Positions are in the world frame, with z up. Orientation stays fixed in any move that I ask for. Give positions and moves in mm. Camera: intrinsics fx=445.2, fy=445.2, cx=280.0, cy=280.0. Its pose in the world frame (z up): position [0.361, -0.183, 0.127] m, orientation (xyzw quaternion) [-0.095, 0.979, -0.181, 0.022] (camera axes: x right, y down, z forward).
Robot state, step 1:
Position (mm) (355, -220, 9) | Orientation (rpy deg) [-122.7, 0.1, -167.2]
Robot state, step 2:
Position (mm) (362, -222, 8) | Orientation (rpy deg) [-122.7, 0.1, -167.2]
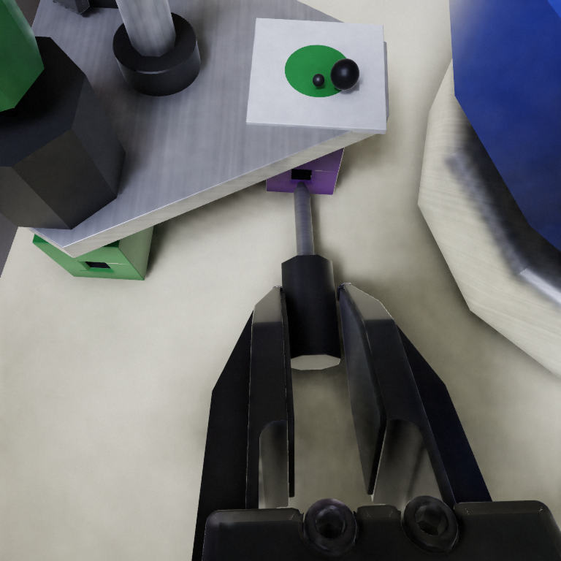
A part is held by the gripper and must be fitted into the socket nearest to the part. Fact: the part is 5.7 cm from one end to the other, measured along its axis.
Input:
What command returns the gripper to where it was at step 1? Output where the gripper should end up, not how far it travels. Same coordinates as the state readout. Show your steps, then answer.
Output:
Now at (362, -222, 8)
Move by (-7, 2, 1)
x: 362 - 7 = 355
y: -222 + 2 = -220
z: 8 + 1 = 9
Final answer: (355, -220, 9)
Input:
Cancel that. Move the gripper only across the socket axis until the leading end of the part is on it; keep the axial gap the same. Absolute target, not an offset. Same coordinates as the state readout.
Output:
(362, -222, 10)
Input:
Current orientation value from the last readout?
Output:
[-122.7, 0.1, -167.2]
